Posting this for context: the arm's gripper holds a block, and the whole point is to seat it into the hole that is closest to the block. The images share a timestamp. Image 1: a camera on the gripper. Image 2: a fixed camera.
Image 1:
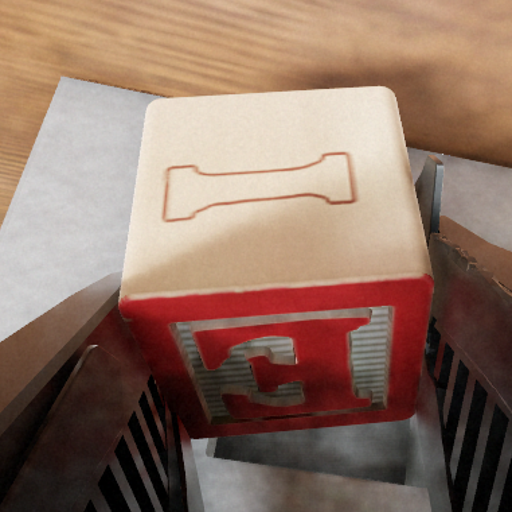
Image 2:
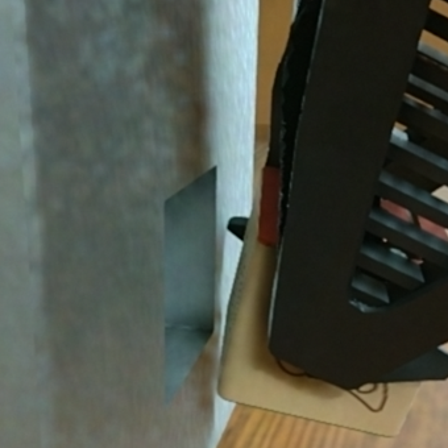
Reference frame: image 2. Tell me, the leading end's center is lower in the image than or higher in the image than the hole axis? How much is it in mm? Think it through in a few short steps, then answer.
Leading end at [239, 276], hole at [193, 277]
Gap along the axis ≈ 6.3 mm
Pushed straight in, it lands at [202, 273]
Its miss has a component of 4.8 px up in the image
Scale that way ≈ 5.95 px/mm
Offset = 4.8 / 5.95 = 0.8 mm
Final answer: Higher, 0.8 mm

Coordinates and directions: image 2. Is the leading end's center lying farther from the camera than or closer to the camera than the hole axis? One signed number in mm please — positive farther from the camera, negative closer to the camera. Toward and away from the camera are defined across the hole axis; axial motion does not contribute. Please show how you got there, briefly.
Image 2: leading end at [239, 276], hole at [193, 277]
Image 1: leading end at [295, 335], hole at [333, 366]
Let g be the gap along the axis, d the offset away from image 2's camera, and s the offset downward in image 2
s ≈ -0.8 mm
In image 2 it looks 7.7 mm out along the axis: 0.97 g + 0.24 d = 7.7
In image 1 it looks -6.7 mm across the axis (right is positive): -1.0 d + 0.09 s = -6.7
Solving: g = 6.3 mm, d = 6.6 mm
Final answer: 6.6

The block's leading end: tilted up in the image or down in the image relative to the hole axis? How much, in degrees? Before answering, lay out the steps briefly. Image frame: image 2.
Leading end at [239, 276]
10 mm back along its center line: [297, 288]
If it were straight, that would be at [299, 281]
The difference has a component of 7.3 px down in the image
At about 6.0 px/mm, that's 7.3 / 6.0 = 1.2 mm
Its rear end leans asin(1.2 / 10) = 7° that way, so its leading end points up in the image
Final answer: Up, 7 deg

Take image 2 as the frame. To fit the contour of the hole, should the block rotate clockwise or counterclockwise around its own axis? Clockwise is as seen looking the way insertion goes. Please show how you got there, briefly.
Across its leading end, its midline runs from [221, 346] to [259, 197]
Matched to the hole, that would run from [220, 354] to [259, 191]
So it's rolled about 11° counterclockwise
Final answer: Clockwise

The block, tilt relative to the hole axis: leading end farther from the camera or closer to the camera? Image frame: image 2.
Closer

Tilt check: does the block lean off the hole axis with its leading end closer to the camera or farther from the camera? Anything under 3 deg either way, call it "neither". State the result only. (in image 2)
Closer
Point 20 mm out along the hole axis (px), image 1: [355, 313]
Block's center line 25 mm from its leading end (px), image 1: [278, 209]
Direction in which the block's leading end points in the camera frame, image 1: [-0.01, 0.59, 0.81]
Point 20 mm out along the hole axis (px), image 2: [318, 288]
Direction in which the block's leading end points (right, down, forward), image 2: [-0.97, -0.21, 0.09]
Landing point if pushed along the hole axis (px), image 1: [292, 351]
